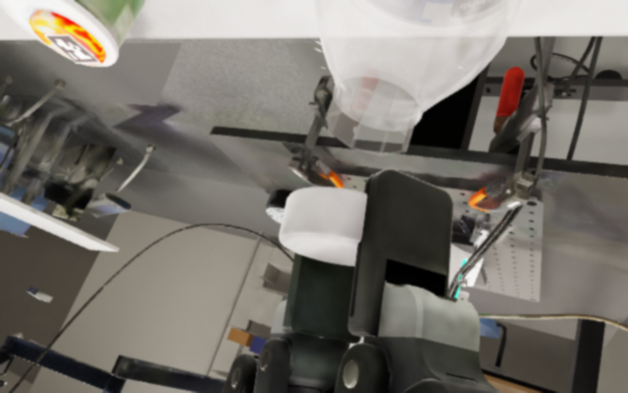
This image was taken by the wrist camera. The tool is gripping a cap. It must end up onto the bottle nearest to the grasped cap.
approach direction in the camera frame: [0.32, -0.89, 0.32]
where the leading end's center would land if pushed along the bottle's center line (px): (366, 138)
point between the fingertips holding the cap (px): (372, 199)
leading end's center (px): (343, 207)
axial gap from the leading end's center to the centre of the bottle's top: 21.1 mm
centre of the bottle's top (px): (367, 133)
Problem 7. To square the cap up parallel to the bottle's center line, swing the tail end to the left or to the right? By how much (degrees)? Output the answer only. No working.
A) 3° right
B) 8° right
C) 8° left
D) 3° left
C
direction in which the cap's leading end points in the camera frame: [0.18, -0.92, 0.33]
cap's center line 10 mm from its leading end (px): (336, 244)
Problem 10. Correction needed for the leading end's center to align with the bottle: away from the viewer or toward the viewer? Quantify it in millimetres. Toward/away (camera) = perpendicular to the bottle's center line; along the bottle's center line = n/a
toward, 2.7 mm
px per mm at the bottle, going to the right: 3.7
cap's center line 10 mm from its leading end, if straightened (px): (331, 243)
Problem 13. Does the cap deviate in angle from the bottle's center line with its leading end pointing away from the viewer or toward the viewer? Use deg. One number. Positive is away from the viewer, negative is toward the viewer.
1
